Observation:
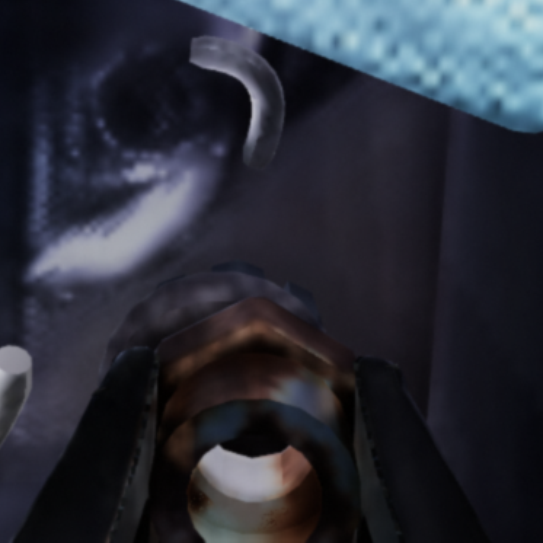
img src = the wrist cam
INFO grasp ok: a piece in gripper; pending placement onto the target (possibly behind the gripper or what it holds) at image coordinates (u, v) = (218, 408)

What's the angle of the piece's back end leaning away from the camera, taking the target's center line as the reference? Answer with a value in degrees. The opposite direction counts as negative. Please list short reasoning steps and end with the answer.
If it were straight, the piece would be seen about 41° from end-on
It's seen about 34° from end-on
Its back end leans 41 - 34 = 7° toward the camera, so its leading end points away from the camera
So: -7

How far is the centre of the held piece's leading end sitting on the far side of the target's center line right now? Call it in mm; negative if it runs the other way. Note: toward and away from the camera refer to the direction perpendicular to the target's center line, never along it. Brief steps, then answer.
Leading end at (254, 399), target at (218, 408)
Gap along the axis ≈ 2.9 mm
Pushed straight on, it lands at (252, 382)
Its miss has a component of 23.9 px toward the camera
Scale that way ≈ 6.74 px/mm
Offset = 23.9 / 6.74 = 3.5 mm
So: -3.5
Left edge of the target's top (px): (99, 415)
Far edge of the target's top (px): (223, 506)
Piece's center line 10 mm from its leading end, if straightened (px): (259, 467)
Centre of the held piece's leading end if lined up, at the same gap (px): (218, 426)
